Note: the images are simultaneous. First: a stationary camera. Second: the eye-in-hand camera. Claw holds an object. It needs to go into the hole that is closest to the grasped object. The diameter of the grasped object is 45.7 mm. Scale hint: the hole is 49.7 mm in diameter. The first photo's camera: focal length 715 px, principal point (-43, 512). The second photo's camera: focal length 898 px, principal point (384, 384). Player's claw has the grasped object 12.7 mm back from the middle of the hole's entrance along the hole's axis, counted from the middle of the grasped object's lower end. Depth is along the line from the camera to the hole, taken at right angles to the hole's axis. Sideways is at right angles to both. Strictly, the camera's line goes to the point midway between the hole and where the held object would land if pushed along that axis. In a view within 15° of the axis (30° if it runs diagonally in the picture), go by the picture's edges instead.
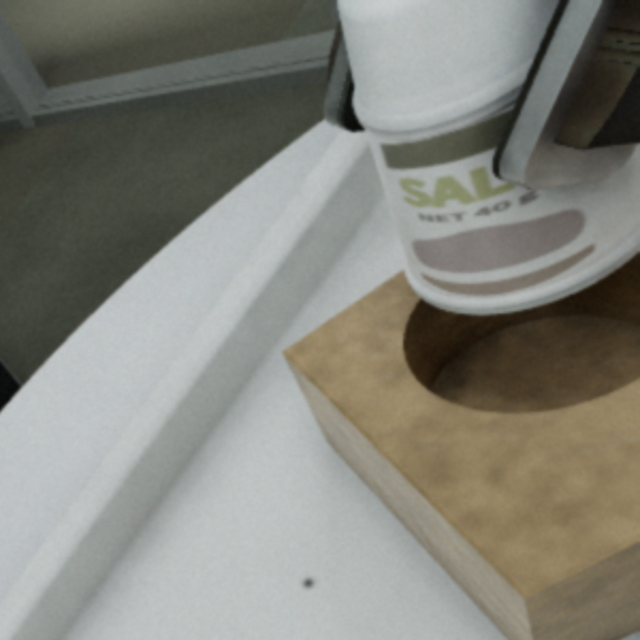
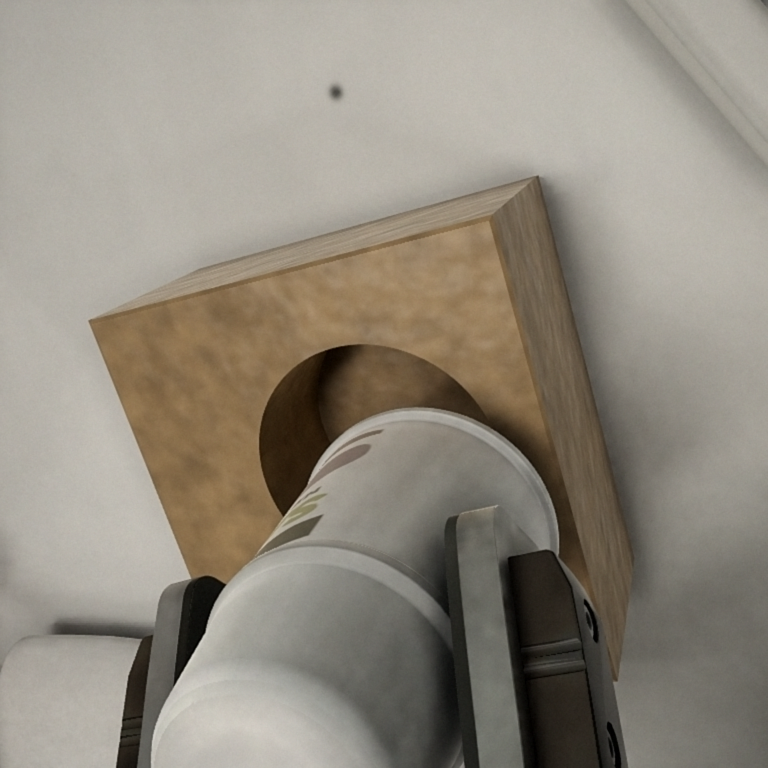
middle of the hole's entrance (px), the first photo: (534, 317)
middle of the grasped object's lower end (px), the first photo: (526, 227)
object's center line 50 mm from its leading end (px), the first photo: (463, 32)
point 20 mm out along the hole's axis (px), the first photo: (527, 253)
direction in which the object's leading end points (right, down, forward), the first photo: [0.68, 0.45, 0.58]
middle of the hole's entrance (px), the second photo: (376, 467)
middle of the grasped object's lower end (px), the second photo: (428, 531)
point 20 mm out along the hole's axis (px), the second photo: (339, 517)
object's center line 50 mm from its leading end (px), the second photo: (329, 691)
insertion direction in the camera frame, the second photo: [0.32, -0.35, 0.88]
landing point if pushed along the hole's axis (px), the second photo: (446, 498)
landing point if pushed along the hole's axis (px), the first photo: (531, 268)
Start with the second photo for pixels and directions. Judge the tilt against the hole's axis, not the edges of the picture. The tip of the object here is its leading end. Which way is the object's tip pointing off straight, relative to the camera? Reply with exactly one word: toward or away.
away
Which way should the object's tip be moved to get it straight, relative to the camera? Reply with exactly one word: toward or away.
toward
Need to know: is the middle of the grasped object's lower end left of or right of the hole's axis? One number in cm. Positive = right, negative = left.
1.42
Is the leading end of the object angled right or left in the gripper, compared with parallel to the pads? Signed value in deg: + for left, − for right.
0
